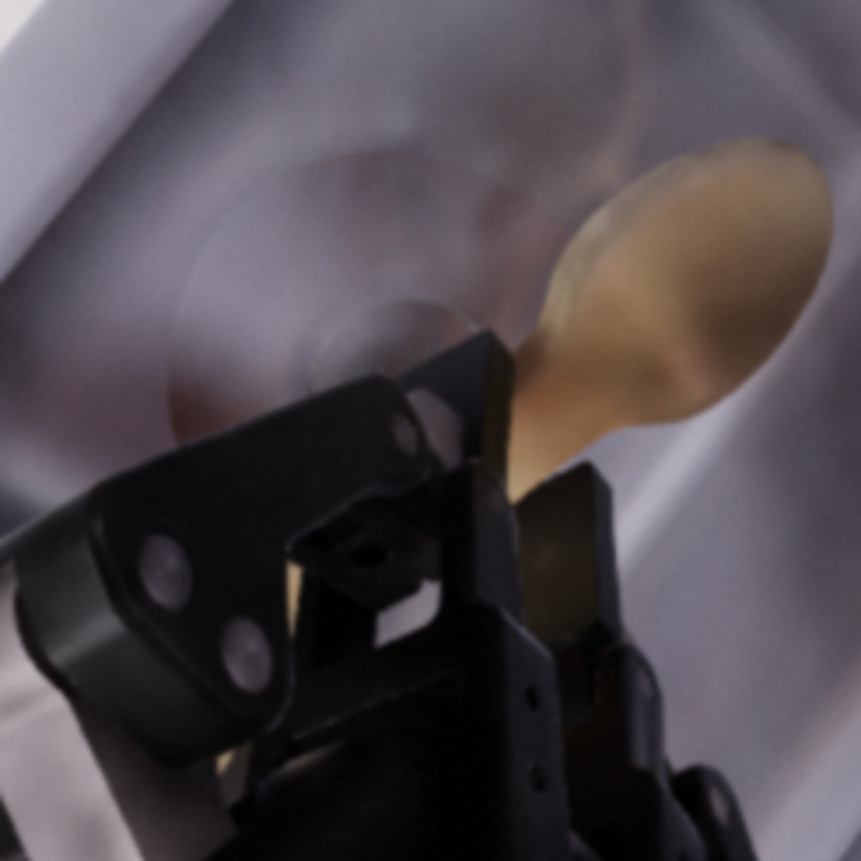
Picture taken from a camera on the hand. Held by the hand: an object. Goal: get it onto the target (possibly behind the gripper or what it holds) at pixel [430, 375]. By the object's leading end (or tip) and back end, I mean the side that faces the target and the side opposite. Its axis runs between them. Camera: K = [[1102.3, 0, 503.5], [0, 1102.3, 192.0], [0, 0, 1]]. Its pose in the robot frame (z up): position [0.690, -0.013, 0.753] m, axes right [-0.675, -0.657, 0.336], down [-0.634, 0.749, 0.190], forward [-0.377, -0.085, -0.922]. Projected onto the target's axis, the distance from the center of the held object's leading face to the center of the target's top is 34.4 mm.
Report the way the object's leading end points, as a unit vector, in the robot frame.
[-0.02, -0.02, -1.00]

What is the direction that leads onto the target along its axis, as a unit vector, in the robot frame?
[0.00, 0.00, -1.00]

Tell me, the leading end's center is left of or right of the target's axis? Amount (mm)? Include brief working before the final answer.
Leading end at (460, 440), target at (430, 375)
Gap along the axis ≈ 34.4 mm
Pushed straight on, it lands at (409, 372)
Its miss has a component of 21.7 px left
Scale that way ≈ 4.83 px/mm
Offset = 21.7 / 4.83 = 4.5 mm
So: 4.5 mm left

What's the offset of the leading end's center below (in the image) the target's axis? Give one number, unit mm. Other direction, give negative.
-1.2

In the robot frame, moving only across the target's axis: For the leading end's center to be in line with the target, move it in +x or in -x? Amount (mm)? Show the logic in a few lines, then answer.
Move right ≈ 4.5 mm, along [-0.72, -0.70, 0.00]
Move down in the image ≈ 1.2 mm, along [-0.70, 0.72, 0.00]
x: 4.5 × -0.72 + 1.2 × -0.7 = -4.1 mm
So: 4.1 mm -x

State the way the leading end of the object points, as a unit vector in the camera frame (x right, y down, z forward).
[-0.31, -0.19, 0.93]

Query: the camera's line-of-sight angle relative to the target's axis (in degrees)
26
